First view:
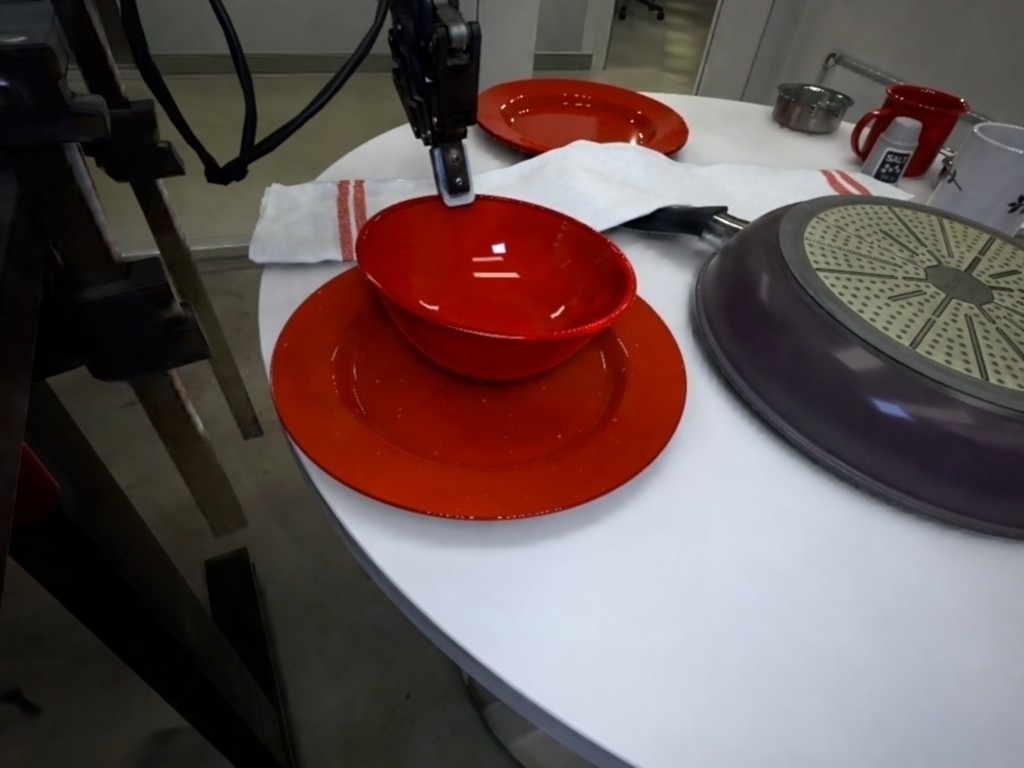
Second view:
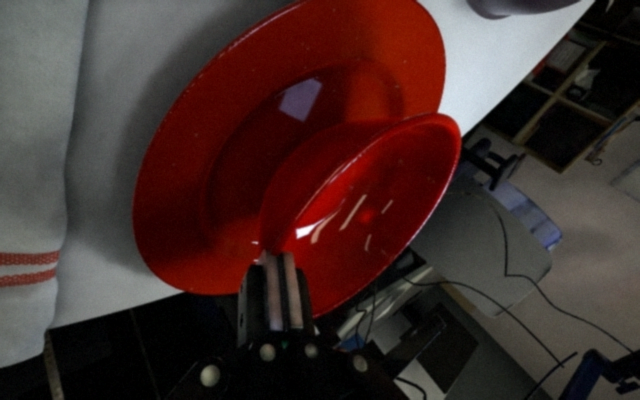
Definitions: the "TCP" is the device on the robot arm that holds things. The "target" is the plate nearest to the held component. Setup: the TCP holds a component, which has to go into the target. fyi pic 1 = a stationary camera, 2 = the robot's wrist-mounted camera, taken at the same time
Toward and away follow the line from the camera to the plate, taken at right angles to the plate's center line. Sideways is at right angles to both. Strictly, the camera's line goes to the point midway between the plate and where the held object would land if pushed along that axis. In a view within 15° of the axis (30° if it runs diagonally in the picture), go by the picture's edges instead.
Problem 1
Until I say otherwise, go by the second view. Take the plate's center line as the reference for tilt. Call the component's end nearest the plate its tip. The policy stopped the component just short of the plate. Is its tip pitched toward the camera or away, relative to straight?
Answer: Its tip is pitched away from the camera.
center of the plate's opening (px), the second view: x=320, y=187

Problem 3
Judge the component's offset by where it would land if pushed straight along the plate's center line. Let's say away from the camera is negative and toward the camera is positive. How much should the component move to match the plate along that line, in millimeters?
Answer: -9.9 mm

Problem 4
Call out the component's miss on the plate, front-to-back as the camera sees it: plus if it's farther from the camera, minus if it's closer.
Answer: -9.9 mm
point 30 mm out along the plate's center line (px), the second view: x=344, y=213
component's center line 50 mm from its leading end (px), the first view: x=498, y=261
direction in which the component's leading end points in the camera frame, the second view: [-0.61, -0.59, 0.53]
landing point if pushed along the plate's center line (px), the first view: x=486, y=336
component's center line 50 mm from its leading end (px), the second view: x=367, y=229
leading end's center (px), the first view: x=487, y=330
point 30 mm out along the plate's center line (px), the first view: x=484, y=307
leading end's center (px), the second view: x=320, y=186
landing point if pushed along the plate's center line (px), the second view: x=316, y=182
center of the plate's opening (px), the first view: x=482, y=345
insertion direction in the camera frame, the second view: [-0.58, -0.66, 0.47]
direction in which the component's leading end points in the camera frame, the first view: [-0.16, 0.75, 0.65]

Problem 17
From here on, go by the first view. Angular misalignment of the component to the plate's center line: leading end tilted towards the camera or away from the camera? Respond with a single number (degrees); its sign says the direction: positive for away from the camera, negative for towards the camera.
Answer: -3

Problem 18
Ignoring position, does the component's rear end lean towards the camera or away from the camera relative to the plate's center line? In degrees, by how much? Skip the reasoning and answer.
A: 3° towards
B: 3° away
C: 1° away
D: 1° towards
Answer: B

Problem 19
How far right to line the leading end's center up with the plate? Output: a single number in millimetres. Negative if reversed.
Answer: -2.5
